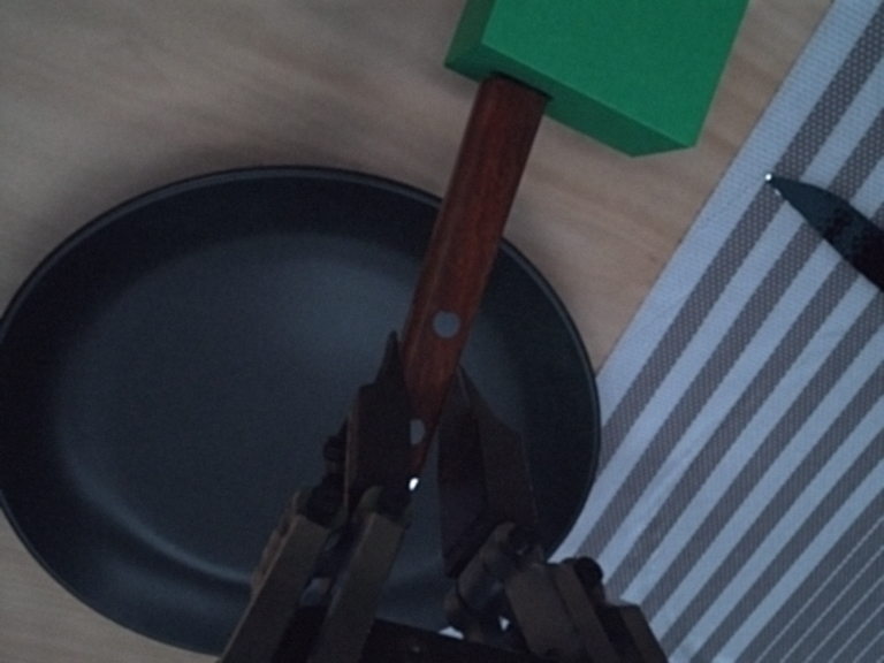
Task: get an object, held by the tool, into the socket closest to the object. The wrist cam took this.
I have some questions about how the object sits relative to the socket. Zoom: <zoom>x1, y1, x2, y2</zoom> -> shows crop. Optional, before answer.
<zoom>380, 70, 690, 380</zoom>
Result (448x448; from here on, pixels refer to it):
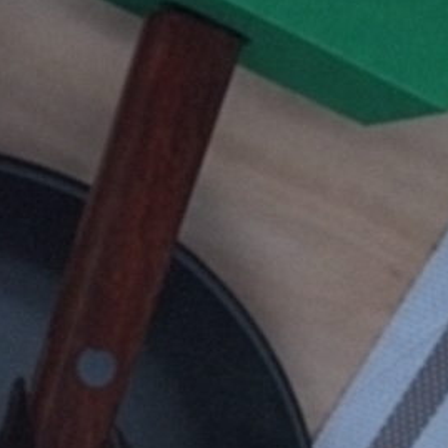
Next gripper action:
Tilt the object's back end 2.5° to the left and 5.1° further from the camera, pivoting on its leading end. Shift the object 1.0 mm to the right and 1.8 mm further from the camera. Then guide it straight in.
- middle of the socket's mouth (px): x=199, y=24
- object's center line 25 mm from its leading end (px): x=149, y=162
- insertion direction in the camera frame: [0.35, -0.94, 0.00]
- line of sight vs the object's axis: 68.0°
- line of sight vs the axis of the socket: 73.0°
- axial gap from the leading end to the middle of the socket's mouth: 1.3 mm
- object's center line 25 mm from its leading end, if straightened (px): x=142, y=163
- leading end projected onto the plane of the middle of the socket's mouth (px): x=195, y=19
